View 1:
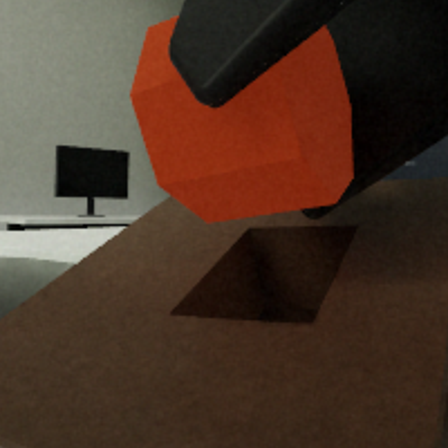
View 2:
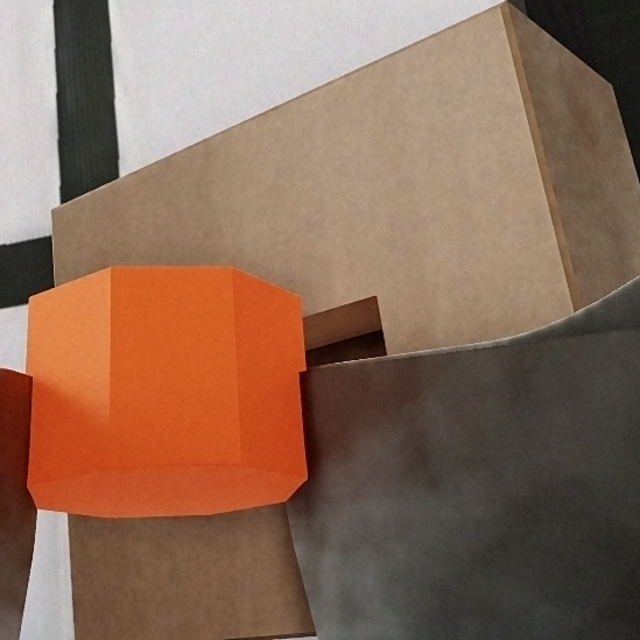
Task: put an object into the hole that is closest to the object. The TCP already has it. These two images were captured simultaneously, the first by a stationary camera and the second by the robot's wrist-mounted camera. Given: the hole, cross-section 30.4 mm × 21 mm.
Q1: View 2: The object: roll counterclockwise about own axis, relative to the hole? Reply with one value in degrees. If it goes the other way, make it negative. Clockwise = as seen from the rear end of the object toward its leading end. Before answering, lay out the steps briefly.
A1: Across its leading end, its midline runs from [243, 342] to [252, 507]
Matched to the hole, that would run from [243, 341] to [251, 507]
So it's rolled about 0°
Final answer: 0
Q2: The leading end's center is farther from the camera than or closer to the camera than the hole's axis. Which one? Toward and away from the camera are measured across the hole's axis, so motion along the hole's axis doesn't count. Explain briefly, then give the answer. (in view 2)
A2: View 2: leading end at [247, 421], hole at [290, 403]
View 1: leading end at [282, 199], hole at [274, 265]
Let g be the gap along the axis, d the offset away from view 2's camera, and s the offset downward in view 2
s ≈ 2.6 mm
In view 2 it looks 5.0 mm out along the axis: 0.6 g + 0.8 d - 0.01 s = 5.0
In view 1 it looks 9.3 mm out along the axis: 0.9 g - 0.34 d - 0.27 s = 9.3
Solving: g = 10.5 mm, d = -1.6 mm
Final answer: closer
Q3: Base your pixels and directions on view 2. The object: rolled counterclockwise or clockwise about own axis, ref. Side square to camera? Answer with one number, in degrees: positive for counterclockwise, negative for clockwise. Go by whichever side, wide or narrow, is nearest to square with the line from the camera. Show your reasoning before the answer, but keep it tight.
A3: Across its leading end, its midline runs from [243, 342] to [252, 507]
Square to the camera, that would run from [267, 340] to [227, 506]
So it's rolled about 21° counterclockwise
Final answer: +21
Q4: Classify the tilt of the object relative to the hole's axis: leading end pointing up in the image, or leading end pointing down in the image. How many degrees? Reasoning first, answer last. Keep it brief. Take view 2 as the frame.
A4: Leading end at [247, 421]
20 mm back along its center line: [131, 392]
If it were straight, that would be at [127, 415]
The difference has a component of 23.0 px up in the image
At about 9.76 px/mm, that's 23.0 / 9.76 = 2.4 mm
Its rear end leans asin(2.4 / 20) = 7° that way, so its leading end points down in the image
Final answer: down, 7°
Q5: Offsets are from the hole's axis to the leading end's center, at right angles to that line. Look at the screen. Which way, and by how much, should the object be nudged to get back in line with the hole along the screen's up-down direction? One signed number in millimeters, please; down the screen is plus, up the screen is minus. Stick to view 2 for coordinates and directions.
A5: -2.6 mm
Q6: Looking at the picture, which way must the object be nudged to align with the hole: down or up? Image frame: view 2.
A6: Up
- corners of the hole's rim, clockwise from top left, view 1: [248, 227], [359, 225], [312, 323], [168, 314]
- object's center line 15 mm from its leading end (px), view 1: [254, 100]
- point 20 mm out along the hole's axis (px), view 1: [250, 140]
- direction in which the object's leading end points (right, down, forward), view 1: [0.27, 0.93, 0.24]
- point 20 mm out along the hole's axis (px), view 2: [186, 395]
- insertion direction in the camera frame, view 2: [0.63, 0.21, 0.75]
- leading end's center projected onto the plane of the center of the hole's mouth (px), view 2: [299, 424]
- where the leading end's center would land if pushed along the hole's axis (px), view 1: [293, 263]
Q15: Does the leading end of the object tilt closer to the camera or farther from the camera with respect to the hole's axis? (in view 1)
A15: closer
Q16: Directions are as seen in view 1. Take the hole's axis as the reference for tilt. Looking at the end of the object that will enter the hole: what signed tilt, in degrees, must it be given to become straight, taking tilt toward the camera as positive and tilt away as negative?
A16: -4°
